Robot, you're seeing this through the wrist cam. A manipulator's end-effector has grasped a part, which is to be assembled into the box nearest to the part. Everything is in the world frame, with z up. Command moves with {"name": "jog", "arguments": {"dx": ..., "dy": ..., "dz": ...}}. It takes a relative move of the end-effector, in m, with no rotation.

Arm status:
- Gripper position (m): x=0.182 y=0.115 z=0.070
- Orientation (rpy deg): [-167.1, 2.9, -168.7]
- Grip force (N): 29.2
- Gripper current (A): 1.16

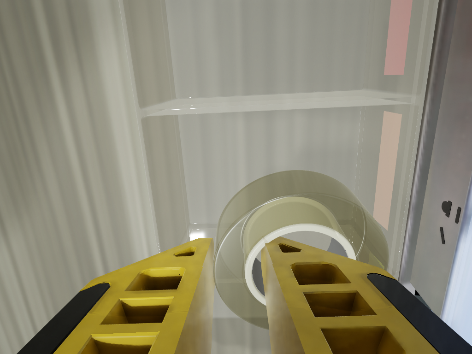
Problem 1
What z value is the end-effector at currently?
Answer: 0.070
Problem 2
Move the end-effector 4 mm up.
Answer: {"name": "jog", "arguments": {"dx": 0.000, "dy": 0.000, "dz": 0.004}}
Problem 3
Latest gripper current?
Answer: 1.16 A
